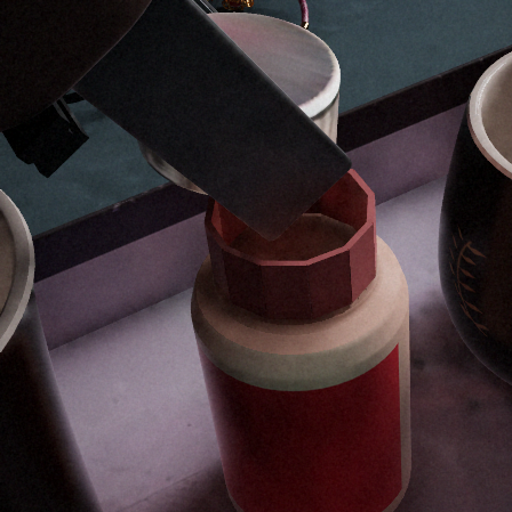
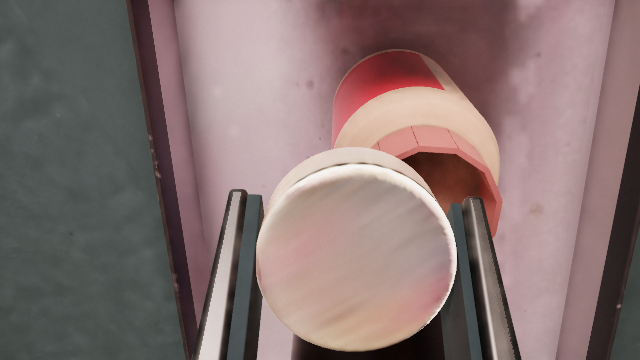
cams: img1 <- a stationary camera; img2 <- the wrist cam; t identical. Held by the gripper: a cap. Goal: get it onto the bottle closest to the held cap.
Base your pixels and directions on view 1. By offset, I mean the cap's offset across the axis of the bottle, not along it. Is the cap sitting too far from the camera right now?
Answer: Yes
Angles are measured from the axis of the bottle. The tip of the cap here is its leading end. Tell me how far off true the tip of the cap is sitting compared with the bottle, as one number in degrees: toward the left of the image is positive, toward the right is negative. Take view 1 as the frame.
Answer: 6°
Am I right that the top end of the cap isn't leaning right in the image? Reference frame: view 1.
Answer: No
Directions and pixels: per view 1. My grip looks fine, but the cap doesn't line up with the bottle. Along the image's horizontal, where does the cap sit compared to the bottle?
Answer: To the left of it.
